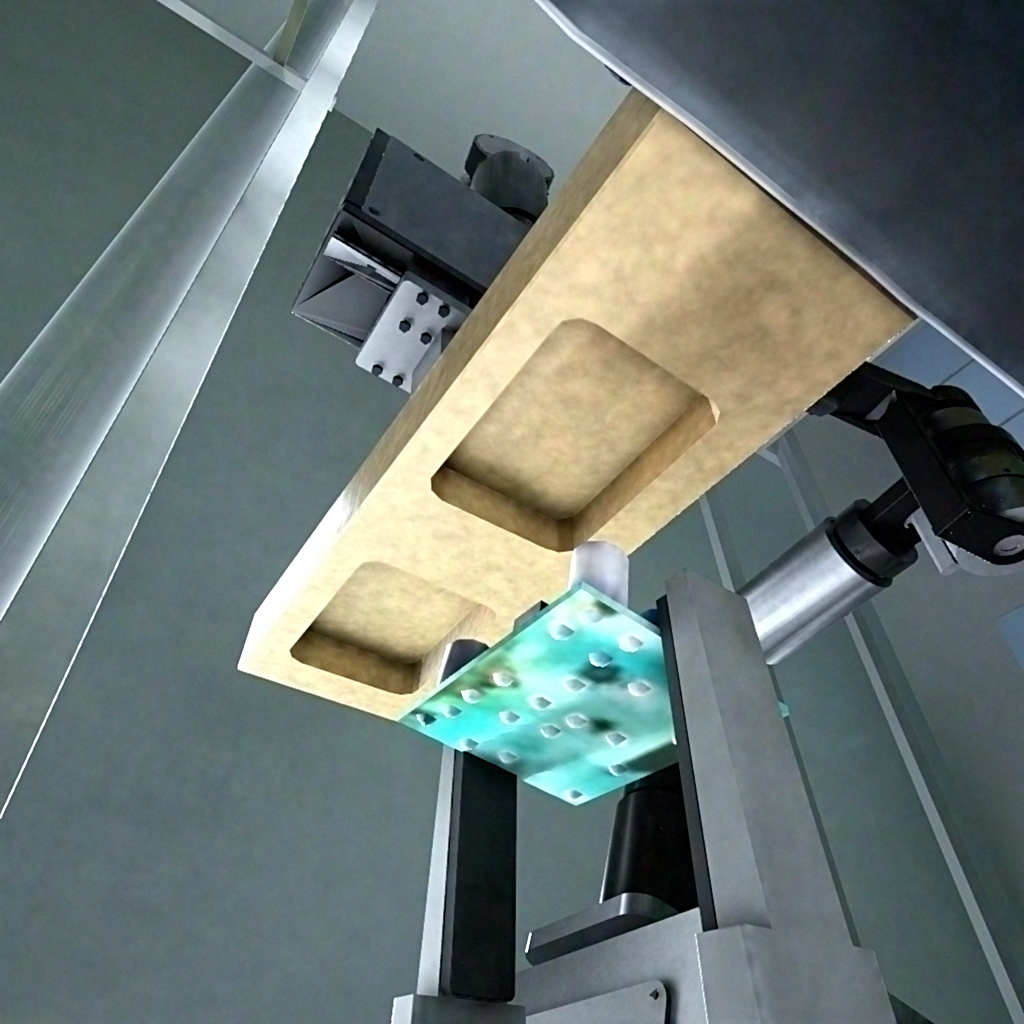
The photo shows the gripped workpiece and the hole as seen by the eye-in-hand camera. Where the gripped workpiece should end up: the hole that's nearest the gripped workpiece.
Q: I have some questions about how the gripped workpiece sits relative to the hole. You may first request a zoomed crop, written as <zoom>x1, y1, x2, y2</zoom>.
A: <zoom>340, 180, 940, 780</zoom>
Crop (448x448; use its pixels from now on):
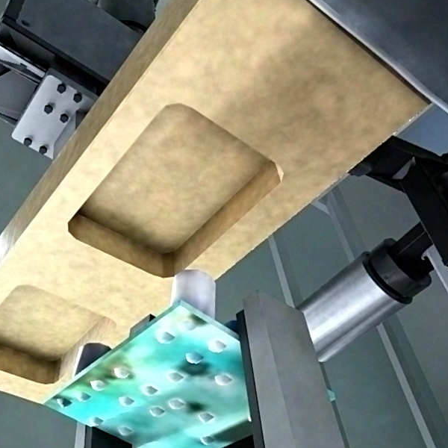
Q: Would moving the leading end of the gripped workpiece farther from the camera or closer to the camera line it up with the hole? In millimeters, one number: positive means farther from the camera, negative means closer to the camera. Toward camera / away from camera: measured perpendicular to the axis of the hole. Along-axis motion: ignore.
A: -18.4
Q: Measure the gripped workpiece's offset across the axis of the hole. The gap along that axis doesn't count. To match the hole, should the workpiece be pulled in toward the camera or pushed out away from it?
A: Pulled in
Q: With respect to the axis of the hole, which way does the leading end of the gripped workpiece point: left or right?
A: right
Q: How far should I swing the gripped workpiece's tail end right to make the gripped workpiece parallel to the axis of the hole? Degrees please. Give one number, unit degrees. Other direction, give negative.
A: 7
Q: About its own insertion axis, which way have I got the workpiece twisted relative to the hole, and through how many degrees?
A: Clockwise, through 2 degrees.
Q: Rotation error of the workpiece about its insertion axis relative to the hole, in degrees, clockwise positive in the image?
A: +2
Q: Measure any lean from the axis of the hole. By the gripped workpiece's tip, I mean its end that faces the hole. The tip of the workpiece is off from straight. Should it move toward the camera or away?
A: toward
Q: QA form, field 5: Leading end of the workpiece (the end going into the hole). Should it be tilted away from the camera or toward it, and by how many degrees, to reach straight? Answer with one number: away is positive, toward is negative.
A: -2°
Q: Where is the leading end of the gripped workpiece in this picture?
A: (180, 342)
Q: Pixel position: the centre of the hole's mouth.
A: (170, 204)
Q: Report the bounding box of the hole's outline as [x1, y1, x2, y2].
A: [60, 94, 292, 283]
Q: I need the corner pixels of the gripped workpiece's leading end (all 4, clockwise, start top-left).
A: (72, 350), (192, 259), (303, 334), (172, 403)
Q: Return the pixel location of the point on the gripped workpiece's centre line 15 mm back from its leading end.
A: (176, 396)
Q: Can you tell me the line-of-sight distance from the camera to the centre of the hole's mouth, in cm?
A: 14.3 cm
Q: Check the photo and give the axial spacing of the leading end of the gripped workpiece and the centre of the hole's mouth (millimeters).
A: 31.7 mm
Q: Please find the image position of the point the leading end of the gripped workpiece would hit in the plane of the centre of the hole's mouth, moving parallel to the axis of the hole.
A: (174, 252)
